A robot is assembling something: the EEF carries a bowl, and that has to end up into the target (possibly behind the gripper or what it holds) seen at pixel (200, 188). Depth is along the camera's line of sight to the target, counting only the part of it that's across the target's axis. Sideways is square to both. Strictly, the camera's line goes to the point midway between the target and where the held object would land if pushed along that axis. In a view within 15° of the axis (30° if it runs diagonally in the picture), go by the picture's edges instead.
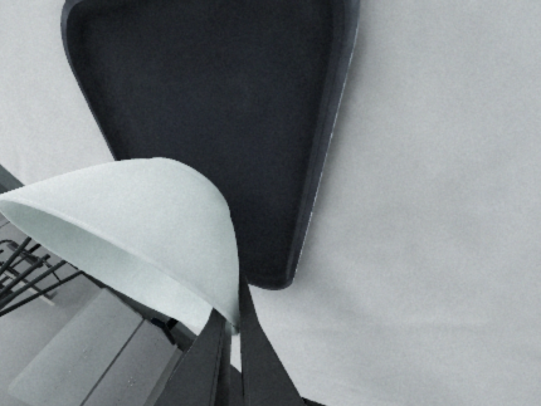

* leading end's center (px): (183, 201)
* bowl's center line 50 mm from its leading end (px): (137, 272)
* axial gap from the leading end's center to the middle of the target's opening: 28 mm
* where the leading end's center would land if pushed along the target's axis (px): (205, 177)
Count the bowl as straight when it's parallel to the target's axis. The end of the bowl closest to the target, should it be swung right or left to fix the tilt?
It should be swung right.
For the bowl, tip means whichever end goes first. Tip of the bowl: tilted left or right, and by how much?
Left by 8°
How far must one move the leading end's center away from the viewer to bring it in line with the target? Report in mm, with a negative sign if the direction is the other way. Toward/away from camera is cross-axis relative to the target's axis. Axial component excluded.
+11
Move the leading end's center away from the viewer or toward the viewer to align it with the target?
away
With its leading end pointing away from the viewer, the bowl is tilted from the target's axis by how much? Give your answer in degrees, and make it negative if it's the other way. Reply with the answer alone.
-6
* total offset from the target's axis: 11 mm
